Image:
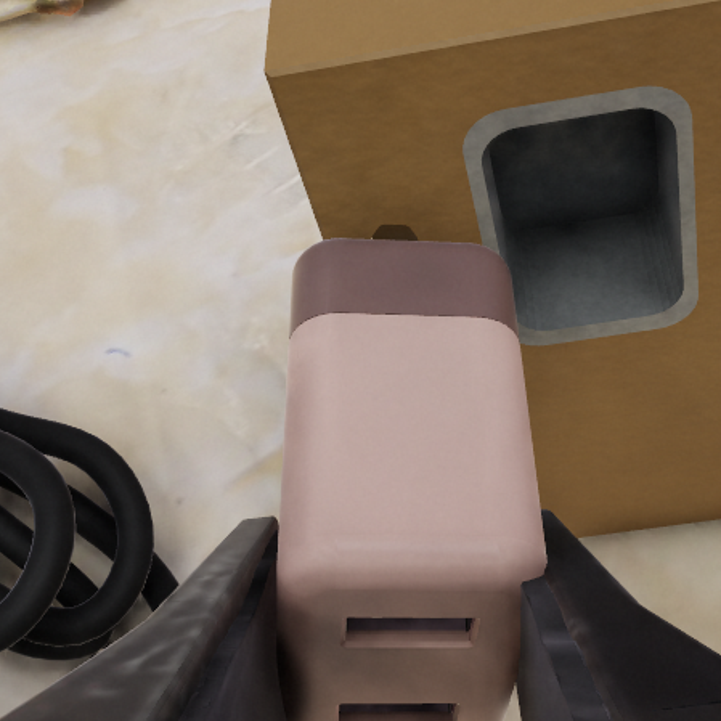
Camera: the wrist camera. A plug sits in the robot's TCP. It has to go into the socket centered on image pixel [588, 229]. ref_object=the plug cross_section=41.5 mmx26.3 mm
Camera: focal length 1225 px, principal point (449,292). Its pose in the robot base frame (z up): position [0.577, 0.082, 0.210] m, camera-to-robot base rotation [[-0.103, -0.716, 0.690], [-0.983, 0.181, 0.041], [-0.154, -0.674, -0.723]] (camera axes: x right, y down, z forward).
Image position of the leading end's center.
(391,261)
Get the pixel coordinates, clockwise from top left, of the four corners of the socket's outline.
(475,134), (675,101), (684,310), (516,335)
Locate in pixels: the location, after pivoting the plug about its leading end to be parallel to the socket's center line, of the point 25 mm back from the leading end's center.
(393,402)
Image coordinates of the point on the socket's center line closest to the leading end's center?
(595,270)
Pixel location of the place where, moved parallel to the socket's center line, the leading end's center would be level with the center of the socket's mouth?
(390,219)
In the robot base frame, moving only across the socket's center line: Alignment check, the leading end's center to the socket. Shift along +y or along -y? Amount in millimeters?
-y, 28.1 mm
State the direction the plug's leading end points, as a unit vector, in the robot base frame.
[1.00, -0.05, -0.01]
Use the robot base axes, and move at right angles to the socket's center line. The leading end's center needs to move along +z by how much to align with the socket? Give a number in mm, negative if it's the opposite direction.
-7.7
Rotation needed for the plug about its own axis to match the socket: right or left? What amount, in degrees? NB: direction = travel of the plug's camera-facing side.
Left, 16 degrees
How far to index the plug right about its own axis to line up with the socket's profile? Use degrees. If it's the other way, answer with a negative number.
-16
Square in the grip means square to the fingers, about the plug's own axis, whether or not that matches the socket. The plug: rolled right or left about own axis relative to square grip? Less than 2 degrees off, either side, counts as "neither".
Right
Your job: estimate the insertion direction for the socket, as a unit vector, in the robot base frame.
[1.00, -0.06, 0.00]
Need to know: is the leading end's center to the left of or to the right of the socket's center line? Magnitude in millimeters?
Left, 28.5 mm
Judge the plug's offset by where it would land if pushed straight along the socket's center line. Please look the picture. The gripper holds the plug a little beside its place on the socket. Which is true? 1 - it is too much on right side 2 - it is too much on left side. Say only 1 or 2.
2
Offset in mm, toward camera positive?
6.0 mm
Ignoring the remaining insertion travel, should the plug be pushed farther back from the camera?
Yes.
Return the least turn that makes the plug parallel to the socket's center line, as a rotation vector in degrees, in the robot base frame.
[0, -1, -1]
